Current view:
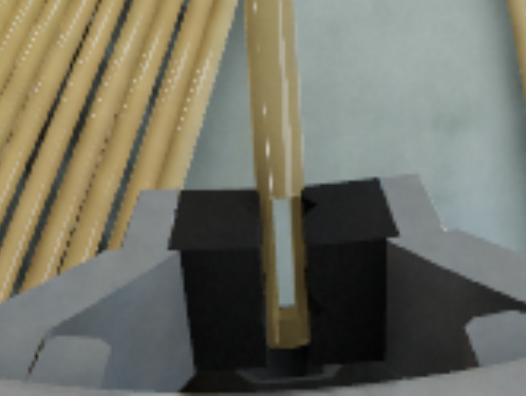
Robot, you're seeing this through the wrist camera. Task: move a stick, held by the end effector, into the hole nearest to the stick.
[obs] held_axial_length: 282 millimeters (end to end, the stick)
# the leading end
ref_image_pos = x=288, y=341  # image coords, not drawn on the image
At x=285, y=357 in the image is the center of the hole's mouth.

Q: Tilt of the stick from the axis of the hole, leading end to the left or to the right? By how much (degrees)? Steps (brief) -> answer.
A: Leading end at x=288, y=341
30 mm back along its center line: x=276, y=129
If it were straight, that would be at x=297, y=133
The difference has a component of 21.3 px to the left
At about 8.53 px/mm, that's 21.3 / 8.53 = 2.5 mm
Its tail end leans asin(2.5 / 30) = 5° that way, so its leading end points to the right
Answer: 5° right

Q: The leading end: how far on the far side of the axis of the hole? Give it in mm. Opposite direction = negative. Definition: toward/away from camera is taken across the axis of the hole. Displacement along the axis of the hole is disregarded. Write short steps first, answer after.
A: Leading end at x=288, y=341, hole at x=285, y=357
Gap along the axis ≈ 4.1 mm
Pushed straight in, it lands at x=287, y=365
Its miss has a component of 7.9 px nearer to the camera
Scale that way ≈ 4.12 px/mm
Offset = 7.9 / 4.12 = 1.9 mm
Answer: -1.9

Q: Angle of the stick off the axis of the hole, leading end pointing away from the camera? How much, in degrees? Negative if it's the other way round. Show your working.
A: If it were straight, the stick would be seen about 55° from end-on
It's seen about 59° from end-on
Its tail end leans 59 - 55 = 4° further from the camera, so its leading end points nearer to the camera
Answer: -4
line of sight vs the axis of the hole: 54°
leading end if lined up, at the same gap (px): x=287, y=333
